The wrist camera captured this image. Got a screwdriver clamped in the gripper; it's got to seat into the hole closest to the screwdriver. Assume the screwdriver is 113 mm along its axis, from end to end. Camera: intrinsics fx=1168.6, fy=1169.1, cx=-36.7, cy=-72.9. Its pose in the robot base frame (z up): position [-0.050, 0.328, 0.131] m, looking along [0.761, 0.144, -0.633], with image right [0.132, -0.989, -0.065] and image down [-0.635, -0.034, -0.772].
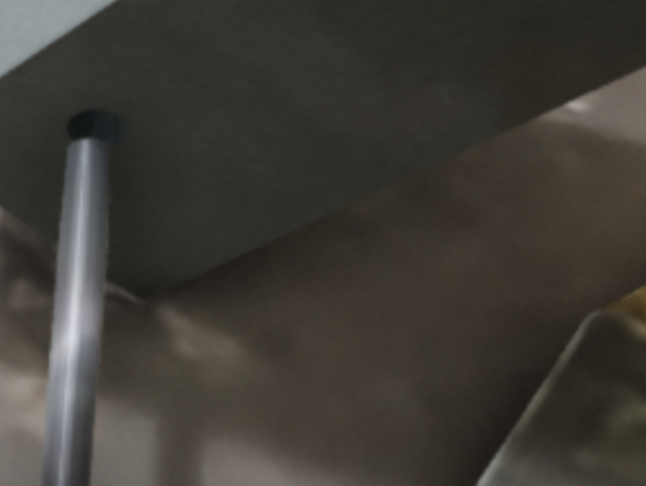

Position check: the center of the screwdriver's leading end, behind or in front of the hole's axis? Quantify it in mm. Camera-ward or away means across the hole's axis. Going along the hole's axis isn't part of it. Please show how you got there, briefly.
Leading end at (89, 144), hole at (96, 129)
Gap along the axis ≈ 2.7 mm
Pushed straight in, it lands at (90, 125)
Its miss has a component of 3.4 px toward the viewer
Scale that way ≈ 6.14 px/mm
Offset = 3.4 / 6.14 = 0.6 mm
Answer: 0.6 mm in front
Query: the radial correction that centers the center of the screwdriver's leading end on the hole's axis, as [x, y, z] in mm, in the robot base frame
[0.0, -0.7, -0.6]
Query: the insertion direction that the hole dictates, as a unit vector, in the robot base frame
[1.00, 0.00, 0.00]
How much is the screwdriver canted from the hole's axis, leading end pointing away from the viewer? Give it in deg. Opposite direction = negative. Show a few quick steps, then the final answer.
Leading end at (89, 144)
30 mm back along its center line: (72, 427)
If it were straight, that would be at (71, 414)
The difference has a component of 13.9 px away from the viewer
At about 5.76 px/mm, that's 13.9 / 5.76 = 2.4 mm
Its tail end leans asin(2.4 / 30) = 5° that way, so its leading end points toward the viewer
Answer: -5
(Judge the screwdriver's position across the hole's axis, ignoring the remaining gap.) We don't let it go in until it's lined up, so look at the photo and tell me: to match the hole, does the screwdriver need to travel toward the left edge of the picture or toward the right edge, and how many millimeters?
Toward the right edge, 0.7 mm
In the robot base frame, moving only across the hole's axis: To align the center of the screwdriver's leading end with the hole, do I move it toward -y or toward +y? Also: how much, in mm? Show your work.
Move to the right ≈ 0.7 mm, along [0.00, -1.00, -0.04]
Move away from the viewer ≈ 0.6 mm, along [0.00, 0.04, -1.00]
y: 0.7 × -1.0 + 0.6 × 0.04 = -0.7 mm
Answer: 0.7 mm -y
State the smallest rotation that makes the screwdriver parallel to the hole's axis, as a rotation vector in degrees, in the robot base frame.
[0, 5, 0]
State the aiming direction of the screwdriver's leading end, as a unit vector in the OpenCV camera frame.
[0.12, -0.70, 0.71]
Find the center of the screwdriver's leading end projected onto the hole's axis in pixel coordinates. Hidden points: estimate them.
(95, 148)
